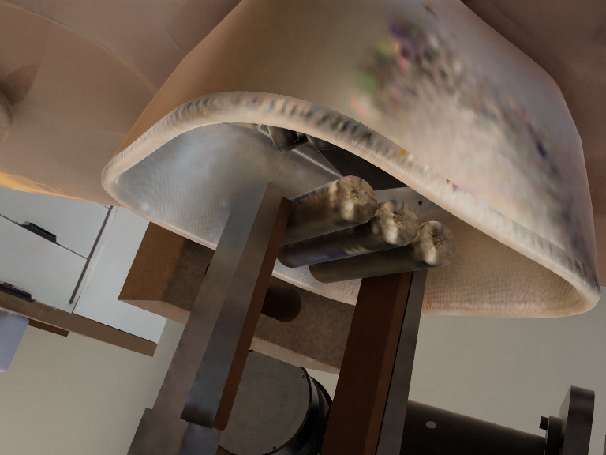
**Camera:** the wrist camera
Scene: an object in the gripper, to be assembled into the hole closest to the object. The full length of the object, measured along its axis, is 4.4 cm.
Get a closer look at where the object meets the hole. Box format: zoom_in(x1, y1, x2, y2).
zoom_in(120, 50, 470, 400)
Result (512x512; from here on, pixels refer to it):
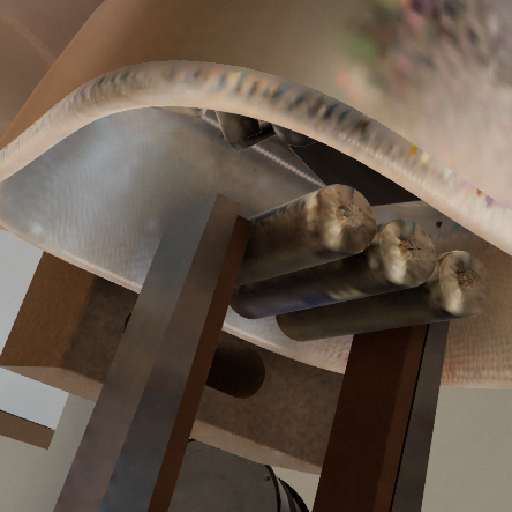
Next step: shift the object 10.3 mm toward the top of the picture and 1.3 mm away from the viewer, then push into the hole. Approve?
Not yet. That move goes the wrong way. Tilt the object's rear end 3° toward the bottom of the picture, pivoting on its leading end. Move the object 10.3 mm toward the bottom of the picture and 1.3 mm away from the viewer. Then guide it straight in.
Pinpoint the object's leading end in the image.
(247,293)
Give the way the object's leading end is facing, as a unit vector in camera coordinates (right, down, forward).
[-0.51, 0.16, 0.84]
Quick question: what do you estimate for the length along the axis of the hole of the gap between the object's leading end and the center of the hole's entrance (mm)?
23.1 mm
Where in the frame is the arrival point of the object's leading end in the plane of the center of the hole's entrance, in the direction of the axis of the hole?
(188,301)
